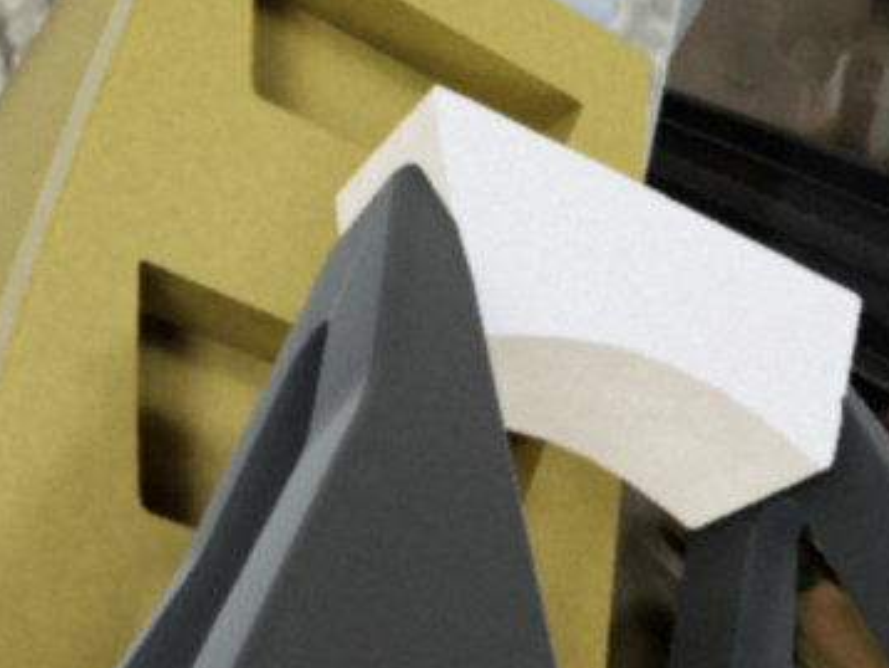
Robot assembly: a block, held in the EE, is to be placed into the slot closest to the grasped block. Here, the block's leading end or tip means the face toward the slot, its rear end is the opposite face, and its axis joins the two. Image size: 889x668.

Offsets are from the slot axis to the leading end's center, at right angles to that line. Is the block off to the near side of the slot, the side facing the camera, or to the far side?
far
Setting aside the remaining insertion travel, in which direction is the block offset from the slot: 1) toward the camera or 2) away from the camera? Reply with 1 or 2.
2
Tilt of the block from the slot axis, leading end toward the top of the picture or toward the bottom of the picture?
down
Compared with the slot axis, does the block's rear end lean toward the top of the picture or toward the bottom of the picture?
up
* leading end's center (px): (549, 379)
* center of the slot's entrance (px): (339, 456)
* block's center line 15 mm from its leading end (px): (649, 313)
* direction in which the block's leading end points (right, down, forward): [-0.56, 0.42, 0.71]
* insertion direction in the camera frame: [-0.61, 0.34, 0.71]
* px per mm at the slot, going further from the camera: 8.0
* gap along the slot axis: 24.6 mm
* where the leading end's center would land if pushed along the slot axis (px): (411, 447)
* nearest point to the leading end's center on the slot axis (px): (471, 387)
